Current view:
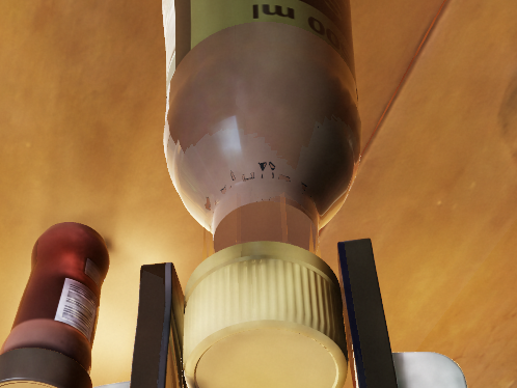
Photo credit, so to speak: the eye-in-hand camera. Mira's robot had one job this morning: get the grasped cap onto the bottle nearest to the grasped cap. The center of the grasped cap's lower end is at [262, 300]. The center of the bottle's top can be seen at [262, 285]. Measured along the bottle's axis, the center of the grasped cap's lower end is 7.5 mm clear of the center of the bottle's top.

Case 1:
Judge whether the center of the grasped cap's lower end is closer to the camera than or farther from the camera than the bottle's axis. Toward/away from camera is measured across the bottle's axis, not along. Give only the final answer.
Closer
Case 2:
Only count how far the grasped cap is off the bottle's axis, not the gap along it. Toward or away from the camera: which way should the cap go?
Away from the camera
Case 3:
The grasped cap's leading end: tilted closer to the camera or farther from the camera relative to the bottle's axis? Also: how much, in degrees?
Closer, 1°
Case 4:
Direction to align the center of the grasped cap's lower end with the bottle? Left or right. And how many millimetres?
0.0 mm
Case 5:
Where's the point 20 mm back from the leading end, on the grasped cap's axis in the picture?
[264, 375]
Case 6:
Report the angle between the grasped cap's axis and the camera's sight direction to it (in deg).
46°
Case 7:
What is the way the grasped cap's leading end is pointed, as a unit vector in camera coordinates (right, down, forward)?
[0.00, -0.70, 0.72]
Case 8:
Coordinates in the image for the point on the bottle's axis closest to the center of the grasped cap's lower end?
[263, 309]
